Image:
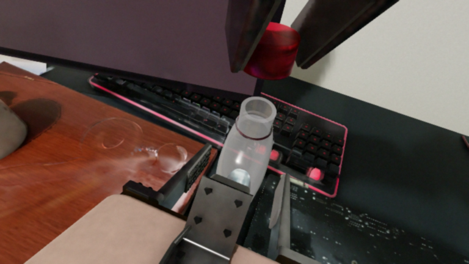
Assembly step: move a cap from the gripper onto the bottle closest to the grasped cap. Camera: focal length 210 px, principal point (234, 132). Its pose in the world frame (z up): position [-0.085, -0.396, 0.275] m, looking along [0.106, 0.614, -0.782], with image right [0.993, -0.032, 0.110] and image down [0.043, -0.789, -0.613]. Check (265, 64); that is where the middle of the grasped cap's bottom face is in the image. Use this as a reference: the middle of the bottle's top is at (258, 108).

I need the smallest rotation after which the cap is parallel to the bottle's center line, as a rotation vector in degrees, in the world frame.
[4, 2, 0]
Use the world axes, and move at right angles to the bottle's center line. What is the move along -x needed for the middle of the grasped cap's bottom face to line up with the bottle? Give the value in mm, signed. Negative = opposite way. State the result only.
-3.1
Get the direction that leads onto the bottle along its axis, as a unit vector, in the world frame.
[0.00, 0.00, -1.00]
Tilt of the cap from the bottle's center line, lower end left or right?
right
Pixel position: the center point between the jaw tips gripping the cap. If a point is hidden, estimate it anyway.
(267, 47)
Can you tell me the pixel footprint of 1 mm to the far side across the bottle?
1.0
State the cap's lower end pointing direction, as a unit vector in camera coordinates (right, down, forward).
[-0.07, 0.67, 0.74]
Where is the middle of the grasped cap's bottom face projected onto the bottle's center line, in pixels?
(271, 65)
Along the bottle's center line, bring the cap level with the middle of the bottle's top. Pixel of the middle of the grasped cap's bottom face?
(254, 108)
